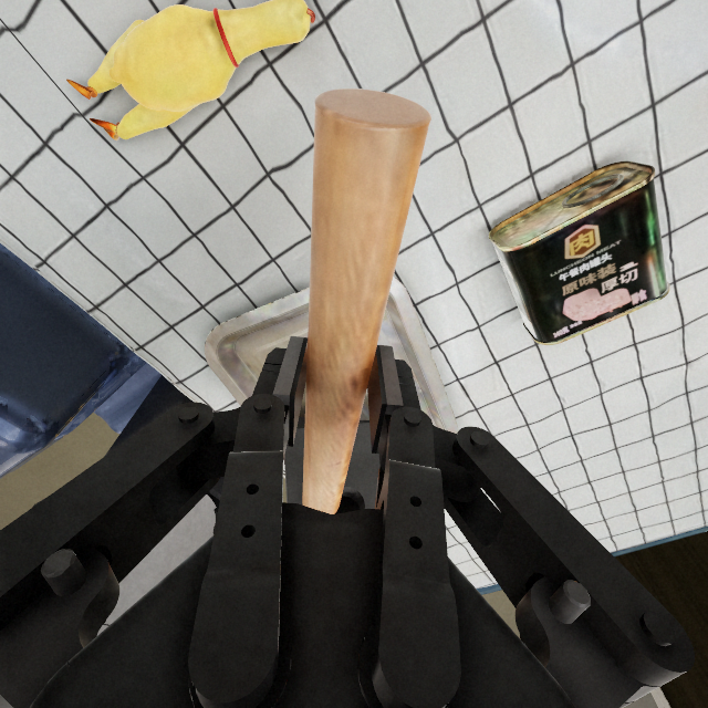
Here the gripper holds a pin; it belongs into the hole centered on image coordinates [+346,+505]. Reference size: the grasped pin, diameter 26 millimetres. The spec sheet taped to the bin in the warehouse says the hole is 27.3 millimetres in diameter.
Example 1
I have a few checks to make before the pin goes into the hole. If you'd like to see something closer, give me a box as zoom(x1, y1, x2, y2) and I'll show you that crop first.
zoom(240, 430, 400, 590)
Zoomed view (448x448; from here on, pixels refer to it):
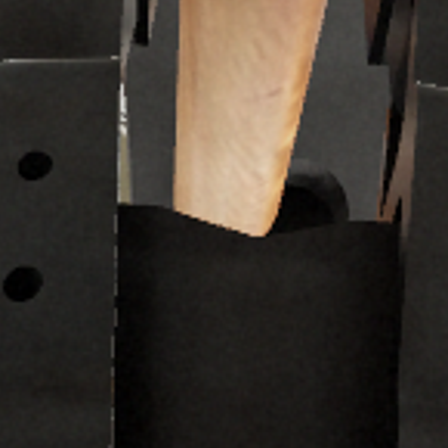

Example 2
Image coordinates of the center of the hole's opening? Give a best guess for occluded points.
[297, 210]

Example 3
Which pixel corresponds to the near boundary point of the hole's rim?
[284, 263]

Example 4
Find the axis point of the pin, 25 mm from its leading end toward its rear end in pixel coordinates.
[232, 158]

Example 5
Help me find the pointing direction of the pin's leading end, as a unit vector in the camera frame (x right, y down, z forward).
[-0.11, 0.66, 0.75]

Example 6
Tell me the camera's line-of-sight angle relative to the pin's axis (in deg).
19.4

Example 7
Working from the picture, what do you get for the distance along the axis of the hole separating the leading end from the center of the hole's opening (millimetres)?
14.0

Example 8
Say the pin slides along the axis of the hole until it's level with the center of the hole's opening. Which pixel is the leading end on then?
[223, 216]

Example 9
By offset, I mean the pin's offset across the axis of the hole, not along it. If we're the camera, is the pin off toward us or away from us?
toward us

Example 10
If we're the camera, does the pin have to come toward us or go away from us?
away from us

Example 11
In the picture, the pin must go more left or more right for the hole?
More right

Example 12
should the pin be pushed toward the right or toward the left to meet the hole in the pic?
toward the right

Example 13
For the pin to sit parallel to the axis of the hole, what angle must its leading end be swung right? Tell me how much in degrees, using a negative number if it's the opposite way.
-1.1
